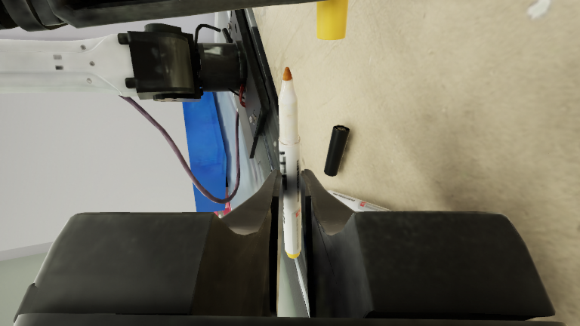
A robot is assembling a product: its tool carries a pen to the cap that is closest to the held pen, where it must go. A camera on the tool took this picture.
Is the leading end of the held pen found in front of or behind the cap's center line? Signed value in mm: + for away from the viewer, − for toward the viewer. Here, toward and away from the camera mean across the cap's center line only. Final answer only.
-9.0

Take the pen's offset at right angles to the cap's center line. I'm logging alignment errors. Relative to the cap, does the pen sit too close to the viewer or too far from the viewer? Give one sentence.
It sits too close to the viewer.

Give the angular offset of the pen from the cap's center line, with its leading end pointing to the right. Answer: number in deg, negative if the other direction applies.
1

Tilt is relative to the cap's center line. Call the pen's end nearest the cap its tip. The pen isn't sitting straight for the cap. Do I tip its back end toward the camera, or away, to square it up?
Toward
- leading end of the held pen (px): (287, 67)
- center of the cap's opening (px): (330, 37)
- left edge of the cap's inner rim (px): (318, 37)
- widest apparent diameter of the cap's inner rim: 25 px
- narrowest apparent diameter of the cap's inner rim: 5 px
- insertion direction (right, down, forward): [-0.04, -0.83, -0.56]

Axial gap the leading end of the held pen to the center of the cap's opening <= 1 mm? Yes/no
no
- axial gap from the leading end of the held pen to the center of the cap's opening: 8.3 mm
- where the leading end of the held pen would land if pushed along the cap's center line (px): (286, 43)
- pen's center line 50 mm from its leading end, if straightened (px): (291, 176)
